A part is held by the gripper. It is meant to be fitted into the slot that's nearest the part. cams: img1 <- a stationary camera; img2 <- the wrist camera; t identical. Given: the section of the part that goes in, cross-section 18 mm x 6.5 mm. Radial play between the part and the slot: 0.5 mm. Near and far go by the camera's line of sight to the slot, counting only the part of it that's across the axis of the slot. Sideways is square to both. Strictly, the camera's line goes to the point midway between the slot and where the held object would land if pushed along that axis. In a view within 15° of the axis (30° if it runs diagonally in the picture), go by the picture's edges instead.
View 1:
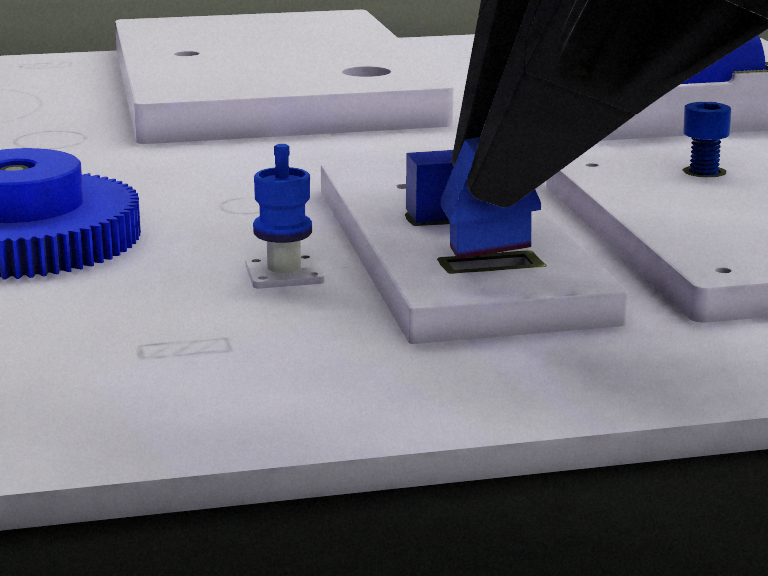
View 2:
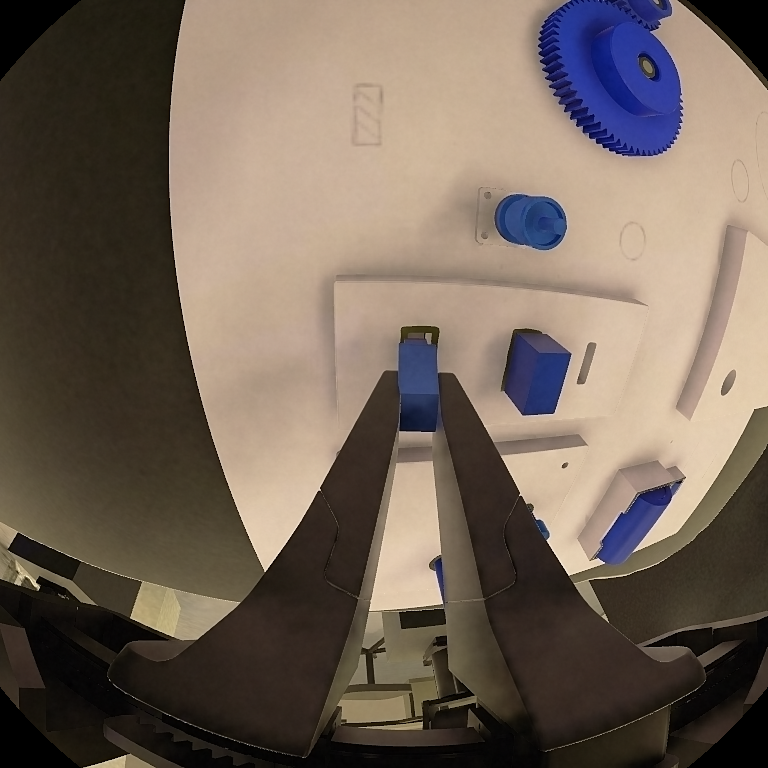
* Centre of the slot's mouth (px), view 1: [489, 261]
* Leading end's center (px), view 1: [490, 246]
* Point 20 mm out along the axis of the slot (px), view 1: [491, 180]
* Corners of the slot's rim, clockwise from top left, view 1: [445, 259], [524, 253], [534, 264], [453, 270]
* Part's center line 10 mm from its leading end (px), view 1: [490, 208]
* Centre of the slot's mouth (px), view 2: [417, 362]
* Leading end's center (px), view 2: [414, 367]
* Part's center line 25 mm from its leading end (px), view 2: [418, 410]
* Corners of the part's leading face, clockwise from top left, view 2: [404, 337], [426, 338], [424, 395], [403, 395]
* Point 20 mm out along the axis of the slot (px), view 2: [432, 396]
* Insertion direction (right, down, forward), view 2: [-0.10, -0.49, 0.87]
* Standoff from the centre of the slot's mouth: 4 mm
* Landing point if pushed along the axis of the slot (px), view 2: [412, 361]
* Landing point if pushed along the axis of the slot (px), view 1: [490, 264]

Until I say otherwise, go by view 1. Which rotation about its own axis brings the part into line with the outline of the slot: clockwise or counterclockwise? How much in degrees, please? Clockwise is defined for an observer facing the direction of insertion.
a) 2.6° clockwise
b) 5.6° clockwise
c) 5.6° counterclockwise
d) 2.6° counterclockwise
a

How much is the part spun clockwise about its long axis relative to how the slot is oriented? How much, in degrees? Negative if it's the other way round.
-2.6

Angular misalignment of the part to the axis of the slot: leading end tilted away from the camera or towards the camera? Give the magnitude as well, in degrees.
Away, 9.5°

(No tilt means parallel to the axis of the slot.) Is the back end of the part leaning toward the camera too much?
Yes

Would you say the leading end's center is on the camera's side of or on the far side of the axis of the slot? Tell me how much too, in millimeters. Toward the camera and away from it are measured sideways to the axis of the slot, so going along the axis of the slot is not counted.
Camera's side, 2 mm

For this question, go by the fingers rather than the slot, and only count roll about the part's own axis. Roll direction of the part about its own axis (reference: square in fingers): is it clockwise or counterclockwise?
Counterclockwise

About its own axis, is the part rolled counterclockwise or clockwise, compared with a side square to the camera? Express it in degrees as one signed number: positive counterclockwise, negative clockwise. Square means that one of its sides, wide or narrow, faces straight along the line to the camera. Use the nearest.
18.2

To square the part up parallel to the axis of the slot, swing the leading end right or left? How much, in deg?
Left, 1.4°

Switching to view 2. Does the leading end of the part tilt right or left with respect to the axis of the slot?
Right

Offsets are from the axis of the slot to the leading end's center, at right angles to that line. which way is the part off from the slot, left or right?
left
